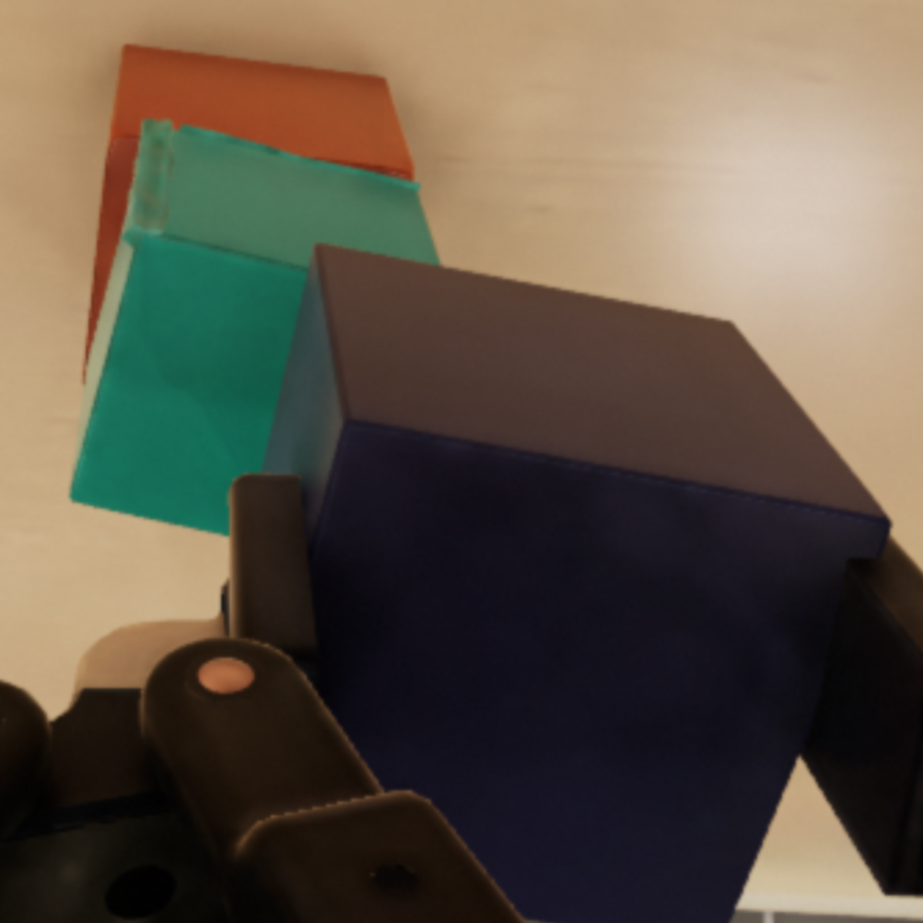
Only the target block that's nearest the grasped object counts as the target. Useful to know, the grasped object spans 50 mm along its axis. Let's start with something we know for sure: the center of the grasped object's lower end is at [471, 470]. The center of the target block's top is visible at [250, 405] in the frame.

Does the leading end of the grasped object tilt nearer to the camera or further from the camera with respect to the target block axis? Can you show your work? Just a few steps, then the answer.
If it were straight, the grasped object would be seen about 32° from end-on
It's seen about 27° from end-on
Its rear end leans 32 - 27 = 5° nearer to the camera, so its leading end points further from the camera
Answer: Further

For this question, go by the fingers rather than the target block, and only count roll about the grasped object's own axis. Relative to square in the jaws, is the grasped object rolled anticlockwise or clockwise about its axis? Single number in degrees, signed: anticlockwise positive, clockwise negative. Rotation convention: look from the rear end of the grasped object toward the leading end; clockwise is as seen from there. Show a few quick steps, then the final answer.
Across its leading end, its midline runs from [269, 433] to [669, 507]
Square in the fingers, that would run from [264, 465] to [677, 475]
So it's rolled about 10° clockwise
Answer: -10

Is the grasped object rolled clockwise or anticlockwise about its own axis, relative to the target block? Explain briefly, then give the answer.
Across its leading end, its midline runs from [269, 433] to [669, 507]
Matched to the target block, that would run from [272, 422] to [665, 517]
So it's rolled about 3° anticlockwise
Answer: Anticlockwise

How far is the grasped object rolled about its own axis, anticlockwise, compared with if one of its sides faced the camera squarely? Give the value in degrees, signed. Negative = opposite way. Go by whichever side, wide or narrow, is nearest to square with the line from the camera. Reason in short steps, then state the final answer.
Across its leading end, its midline runs from [269, 433] to [669, 507]
Square to the camera, that would run from [274, 527] to [674, 411]
So it's rolled about 30° clockwise
Answer: -30

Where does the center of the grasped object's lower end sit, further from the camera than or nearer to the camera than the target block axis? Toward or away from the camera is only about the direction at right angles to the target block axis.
Nearer

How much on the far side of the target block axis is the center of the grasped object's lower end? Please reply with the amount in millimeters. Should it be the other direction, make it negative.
-4.1
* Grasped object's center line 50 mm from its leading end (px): [543, 709]
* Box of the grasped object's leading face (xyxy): [228, 239, 734, 676]
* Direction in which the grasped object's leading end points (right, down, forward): [0.02, -0.40, 0.92]
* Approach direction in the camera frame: [0.01, -0.47, 0.88]

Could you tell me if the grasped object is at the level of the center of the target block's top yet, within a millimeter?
No
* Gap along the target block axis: 32.6 mm
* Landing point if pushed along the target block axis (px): [437, 350]
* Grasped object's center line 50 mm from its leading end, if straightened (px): [546, 743]
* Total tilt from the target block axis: 5 degrees
